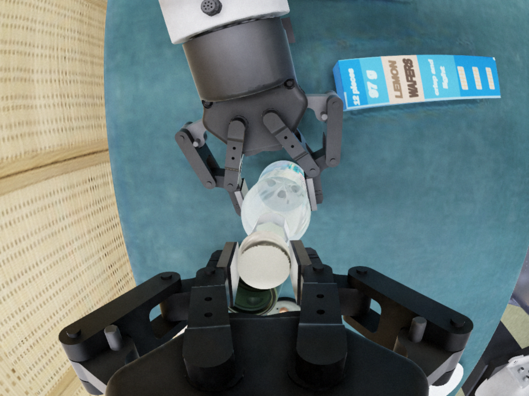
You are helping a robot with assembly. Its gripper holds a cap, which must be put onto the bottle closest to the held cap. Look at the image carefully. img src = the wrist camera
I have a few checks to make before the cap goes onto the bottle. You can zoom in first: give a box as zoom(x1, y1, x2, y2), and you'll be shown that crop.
zoom(210, 190, 310, 290)
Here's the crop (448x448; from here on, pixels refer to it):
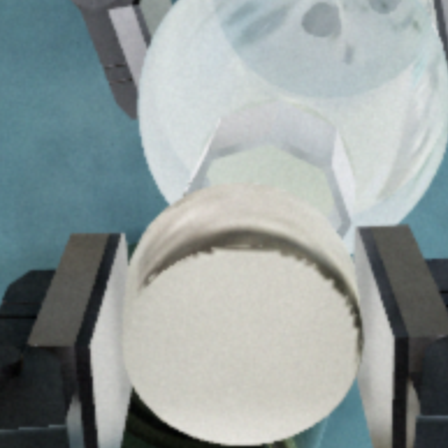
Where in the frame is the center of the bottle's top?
(264, 215)
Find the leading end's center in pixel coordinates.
(240, 281)
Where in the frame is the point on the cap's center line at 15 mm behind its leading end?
(242, 335)
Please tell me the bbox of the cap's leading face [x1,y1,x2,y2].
[131, 181, 349, 373]
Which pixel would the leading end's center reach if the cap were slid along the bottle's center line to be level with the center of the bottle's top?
(254, 231)
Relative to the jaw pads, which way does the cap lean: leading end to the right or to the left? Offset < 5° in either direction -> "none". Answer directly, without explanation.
none
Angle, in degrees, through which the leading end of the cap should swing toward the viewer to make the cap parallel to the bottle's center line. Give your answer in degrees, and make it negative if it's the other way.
+3
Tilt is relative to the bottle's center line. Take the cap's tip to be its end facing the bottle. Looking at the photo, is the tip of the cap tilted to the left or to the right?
To the left.
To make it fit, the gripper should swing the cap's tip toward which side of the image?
Right
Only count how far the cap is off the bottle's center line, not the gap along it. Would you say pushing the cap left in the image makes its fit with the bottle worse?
Yes
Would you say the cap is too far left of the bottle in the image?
Yes
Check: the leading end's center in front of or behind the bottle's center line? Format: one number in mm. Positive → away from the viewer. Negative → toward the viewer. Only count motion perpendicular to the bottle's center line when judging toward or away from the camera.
+3.1
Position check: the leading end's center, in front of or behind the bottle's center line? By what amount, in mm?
Behind, 3.1 mm
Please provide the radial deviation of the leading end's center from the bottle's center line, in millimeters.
3.2 mm
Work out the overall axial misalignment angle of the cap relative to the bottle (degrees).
9°
